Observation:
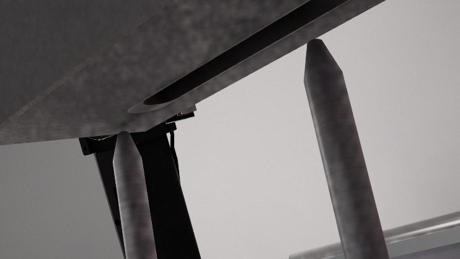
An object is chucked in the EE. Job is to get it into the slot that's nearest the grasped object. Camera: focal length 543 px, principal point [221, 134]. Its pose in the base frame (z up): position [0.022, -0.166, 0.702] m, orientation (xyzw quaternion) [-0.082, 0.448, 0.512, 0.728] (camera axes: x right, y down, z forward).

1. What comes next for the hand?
Swing the object's tail end 7 degrees to the right and 5 degrees away from the viewer, pivoting on its leading end. Move the object 14 mm to the right and 13 mm toward the viewer. Then slide it straight in.

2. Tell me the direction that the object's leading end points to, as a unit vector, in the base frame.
[0.90, -0.43, -0.05]

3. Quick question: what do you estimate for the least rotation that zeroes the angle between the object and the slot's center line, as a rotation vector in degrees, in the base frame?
[-2, -3, -8]

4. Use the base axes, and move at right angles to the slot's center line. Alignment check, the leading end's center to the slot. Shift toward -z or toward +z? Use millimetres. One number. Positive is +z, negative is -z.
-19

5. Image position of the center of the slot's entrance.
[261, 40]

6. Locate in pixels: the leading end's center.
[204, 93]

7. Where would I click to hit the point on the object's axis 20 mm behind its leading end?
[221, 185]

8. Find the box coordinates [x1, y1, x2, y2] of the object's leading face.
[113, 35, 327, 134]

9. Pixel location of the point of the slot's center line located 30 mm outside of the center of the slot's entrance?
[314, 193]

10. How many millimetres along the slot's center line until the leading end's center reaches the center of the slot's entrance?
3 mm

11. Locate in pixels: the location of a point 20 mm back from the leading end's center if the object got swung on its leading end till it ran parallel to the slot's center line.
[233, 183]

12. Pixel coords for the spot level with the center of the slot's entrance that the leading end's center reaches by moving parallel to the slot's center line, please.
[200, 80]
